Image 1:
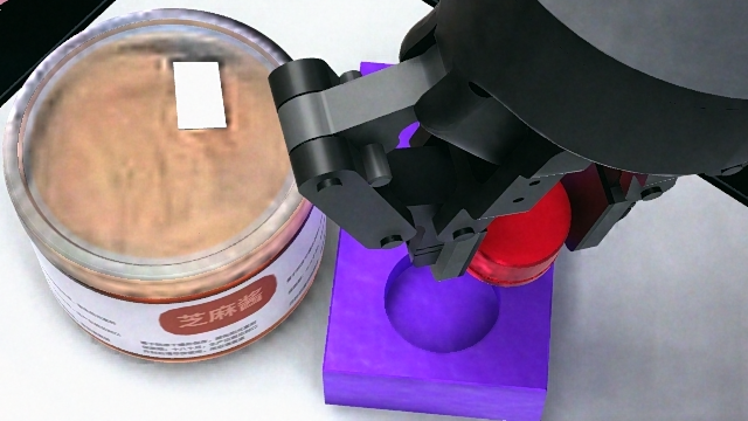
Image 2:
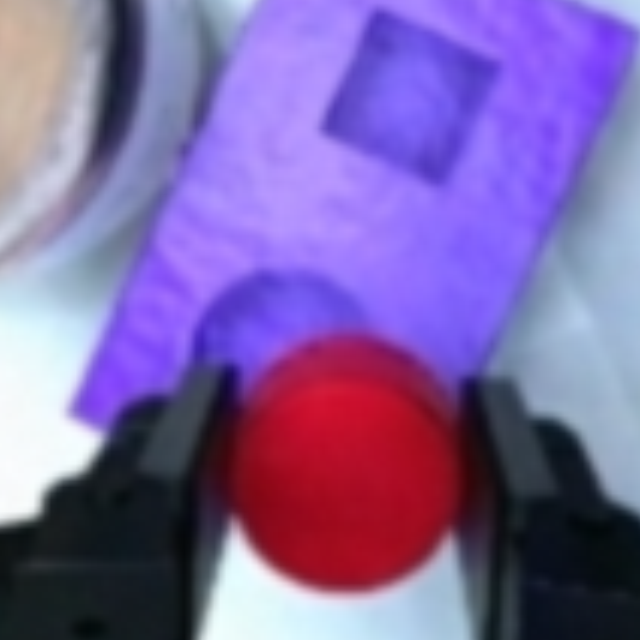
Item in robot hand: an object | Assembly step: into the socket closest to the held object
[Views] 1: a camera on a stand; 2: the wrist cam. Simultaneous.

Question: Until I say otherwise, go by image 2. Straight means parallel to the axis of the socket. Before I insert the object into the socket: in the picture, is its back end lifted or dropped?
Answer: Dropped
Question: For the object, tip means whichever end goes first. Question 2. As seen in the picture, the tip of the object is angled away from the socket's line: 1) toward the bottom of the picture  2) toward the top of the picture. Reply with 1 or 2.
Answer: 2
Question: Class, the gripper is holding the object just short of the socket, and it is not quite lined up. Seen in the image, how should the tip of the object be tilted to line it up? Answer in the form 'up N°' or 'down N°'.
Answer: down 9.8°
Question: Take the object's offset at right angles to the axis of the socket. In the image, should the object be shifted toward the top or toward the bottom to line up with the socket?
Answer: Toward the top
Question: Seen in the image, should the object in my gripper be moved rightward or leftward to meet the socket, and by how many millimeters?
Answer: Leftward, 14 mm
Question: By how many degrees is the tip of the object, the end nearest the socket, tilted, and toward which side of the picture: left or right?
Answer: 4.2° to the left
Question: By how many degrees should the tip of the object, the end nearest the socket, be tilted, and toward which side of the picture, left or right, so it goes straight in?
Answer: 4.2° to the right
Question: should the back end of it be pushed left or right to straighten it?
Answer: left
